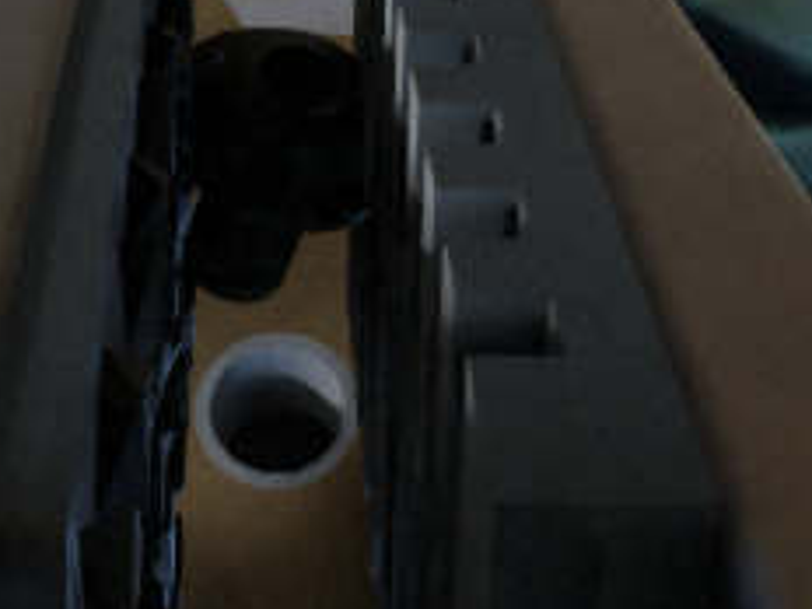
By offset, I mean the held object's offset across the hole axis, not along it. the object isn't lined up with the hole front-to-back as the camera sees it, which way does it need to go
back, away from the camera
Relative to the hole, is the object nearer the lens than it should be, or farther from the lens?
Nearer
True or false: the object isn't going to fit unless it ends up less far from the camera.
False
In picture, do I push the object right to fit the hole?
Yes
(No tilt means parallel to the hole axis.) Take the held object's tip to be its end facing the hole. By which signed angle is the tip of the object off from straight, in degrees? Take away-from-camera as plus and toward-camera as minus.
-4.6°
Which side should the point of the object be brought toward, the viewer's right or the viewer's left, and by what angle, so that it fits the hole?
The viewer's right, 18.4°
